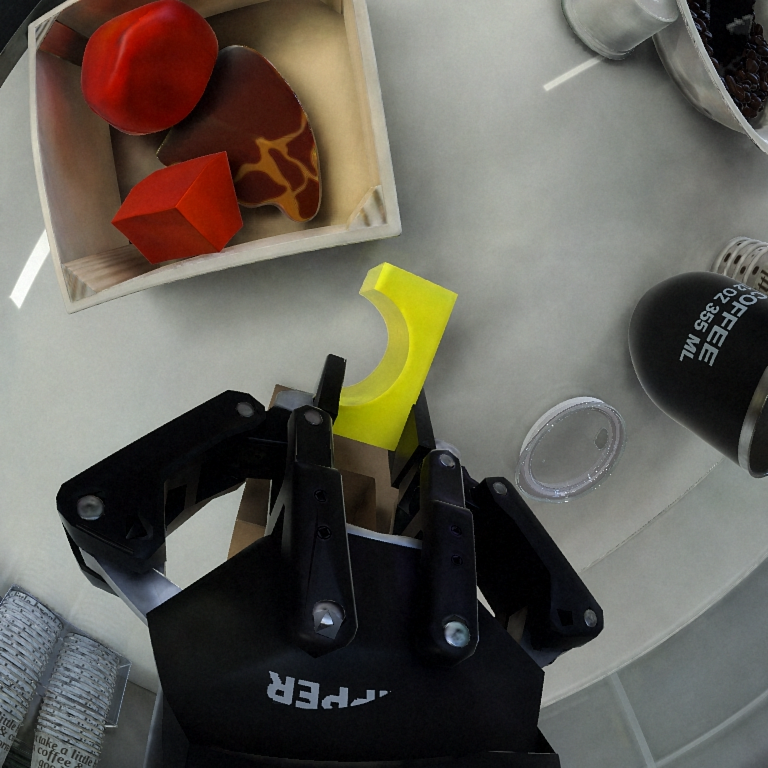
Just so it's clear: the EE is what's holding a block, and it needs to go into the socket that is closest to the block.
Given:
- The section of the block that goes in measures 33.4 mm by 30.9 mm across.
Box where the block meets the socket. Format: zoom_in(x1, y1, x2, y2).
zoom_in(110, 160, 500, 550)
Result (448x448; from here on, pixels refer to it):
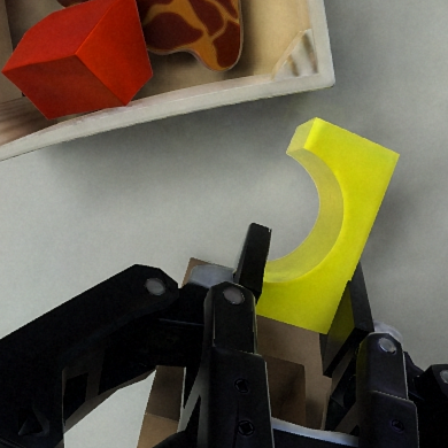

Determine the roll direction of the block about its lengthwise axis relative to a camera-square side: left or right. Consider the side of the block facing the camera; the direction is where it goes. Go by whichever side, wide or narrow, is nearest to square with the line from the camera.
Right

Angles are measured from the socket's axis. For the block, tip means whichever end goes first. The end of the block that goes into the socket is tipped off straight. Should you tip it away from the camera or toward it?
away

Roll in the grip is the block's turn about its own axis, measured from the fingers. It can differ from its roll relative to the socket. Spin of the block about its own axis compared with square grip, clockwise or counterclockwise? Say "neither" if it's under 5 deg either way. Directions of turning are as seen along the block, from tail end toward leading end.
neither

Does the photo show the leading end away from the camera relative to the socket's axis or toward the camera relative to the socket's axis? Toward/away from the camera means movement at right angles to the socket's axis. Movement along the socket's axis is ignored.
Away

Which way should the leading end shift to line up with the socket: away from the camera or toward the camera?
Toward

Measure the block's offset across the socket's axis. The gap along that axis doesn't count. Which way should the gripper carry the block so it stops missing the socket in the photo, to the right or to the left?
It should carry it to the right.

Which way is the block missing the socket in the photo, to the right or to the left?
It's missing it to the left.

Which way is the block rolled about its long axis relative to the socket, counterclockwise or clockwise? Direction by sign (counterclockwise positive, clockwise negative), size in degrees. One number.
+0.4

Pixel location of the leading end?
(281, 310)

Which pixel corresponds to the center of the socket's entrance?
(265, 385)

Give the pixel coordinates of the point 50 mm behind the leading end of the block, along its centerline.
(335, 171)

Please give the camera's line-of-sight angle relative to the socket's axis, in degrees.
51.0 deg

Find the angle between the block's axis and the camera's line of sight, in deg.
77.7 deg

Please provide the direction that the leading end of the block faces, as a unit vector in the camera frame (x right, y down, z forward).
[-0.37, 0.93, 0.08]

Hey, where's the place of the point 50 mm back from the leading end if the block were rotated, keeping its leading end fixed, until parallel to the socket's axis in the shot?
(340, 175)

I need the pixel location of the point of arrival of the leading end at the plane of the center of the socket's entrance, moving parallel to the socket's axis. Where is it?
(260, 358)
